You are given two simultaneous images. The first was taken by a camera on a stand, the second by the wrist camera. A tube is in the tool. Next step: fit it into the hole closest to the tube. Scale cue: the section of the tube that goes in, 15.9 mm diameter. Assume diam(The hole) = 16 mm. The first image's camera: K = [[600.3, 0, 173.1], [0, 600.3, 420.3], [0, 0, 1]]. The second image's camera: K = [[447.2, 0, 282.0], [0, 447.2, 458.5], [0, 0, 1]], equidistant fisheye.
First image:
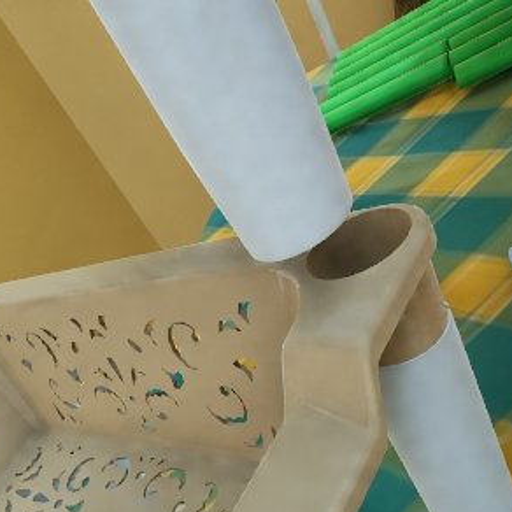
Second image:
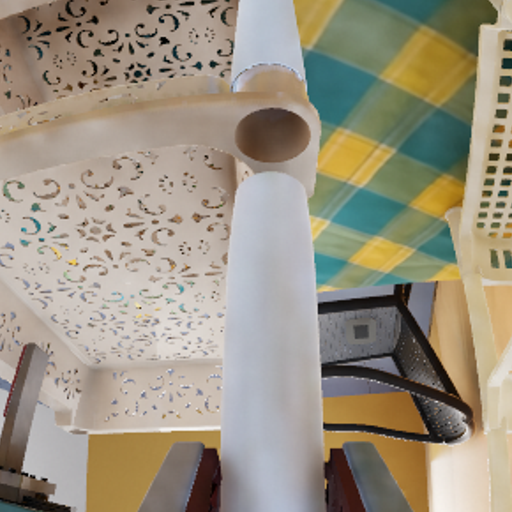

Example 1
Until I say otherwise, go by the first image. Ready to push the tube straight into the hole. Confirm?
Not yet. Shift the tube 5.7 mm right and 6.7 mm to the far side. Then guide it straight in.
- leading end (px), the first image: (300, 226)
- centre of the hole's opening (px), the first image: (356, 243)
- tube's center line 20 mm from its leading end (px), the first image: (228, 88)
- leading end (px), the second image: (270, 194)
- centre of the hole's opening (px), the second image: (272, 136)
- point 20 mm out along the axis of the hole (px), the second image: (273, 199)
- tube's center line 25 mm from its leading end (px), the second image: (271, 288)
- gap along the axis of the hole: 10.2 mm
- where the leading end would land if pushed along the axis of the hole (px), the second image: (270, 164)
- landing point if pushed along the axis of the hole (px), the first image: (330, 283)
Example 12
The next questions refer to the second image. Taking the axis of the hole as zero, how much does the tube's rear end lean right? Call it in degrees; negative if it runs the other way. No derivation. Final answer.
0
